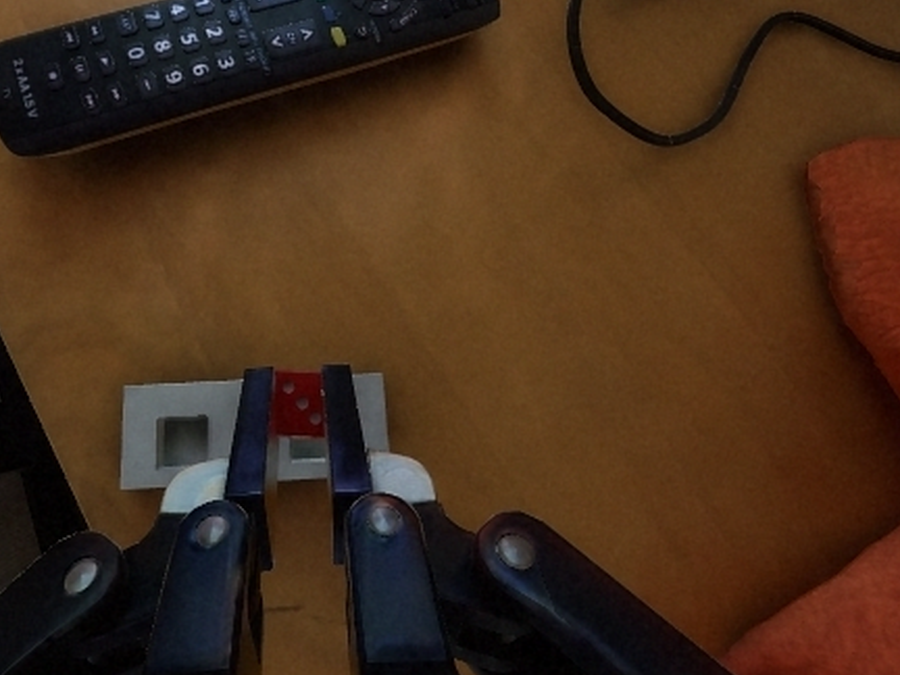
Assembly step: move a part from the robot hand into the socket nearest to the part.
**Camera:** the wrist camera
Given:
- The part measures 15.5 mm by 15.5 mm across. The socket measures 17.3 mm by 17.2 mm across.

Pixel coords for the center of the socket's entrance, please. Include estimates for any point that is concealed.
x=313, y=435
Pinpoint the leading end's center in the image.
x=304, y=409
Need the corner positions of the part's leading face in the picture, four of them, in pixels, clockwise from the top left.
x=277, y=379, x=333, y=381, x=331, y=440, x=273, y=437
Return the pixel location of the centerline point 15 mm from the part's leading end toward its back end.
x=301, y=402
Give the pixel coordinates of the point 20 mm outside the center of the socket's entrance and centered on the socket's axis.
x=316, y=442
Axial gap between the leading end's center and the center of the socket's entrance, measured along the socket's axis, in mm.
Unclear from nearly end-on: roughly 24 to 41 mm. A look from the side would help.
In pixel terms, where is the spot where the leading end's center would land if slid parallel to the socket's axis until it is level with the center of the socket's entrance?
x=302, y=404
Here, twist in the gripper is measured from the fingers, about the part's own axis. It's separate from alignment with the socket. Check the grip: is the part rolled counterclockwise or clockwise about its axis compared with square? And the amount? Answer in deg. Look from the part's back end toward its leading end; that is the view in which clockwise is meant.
clockwise, 6°
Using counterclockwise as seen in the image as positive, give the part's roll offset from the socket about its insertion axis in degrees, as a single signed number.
-6
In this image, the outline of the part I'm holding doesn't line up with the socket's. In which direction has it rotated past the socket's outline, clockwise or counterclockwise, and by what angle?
Clockwise, 6°.
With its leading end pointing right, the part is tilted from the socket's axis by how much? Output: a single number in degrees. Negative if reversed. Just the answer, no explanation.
3
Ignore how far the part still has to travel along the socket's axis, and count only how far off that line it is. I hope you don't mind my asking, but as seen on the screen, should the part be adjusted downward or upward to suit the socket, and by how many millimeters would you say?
Downward, 10.3 mm
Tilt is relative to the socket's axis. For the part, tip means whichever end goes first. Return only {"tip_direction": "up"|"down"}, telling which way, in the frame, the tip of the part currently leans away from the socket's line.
{"tip_direction": "down"}
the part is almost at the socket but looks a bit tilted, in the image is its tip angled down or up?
its tip is angled down.
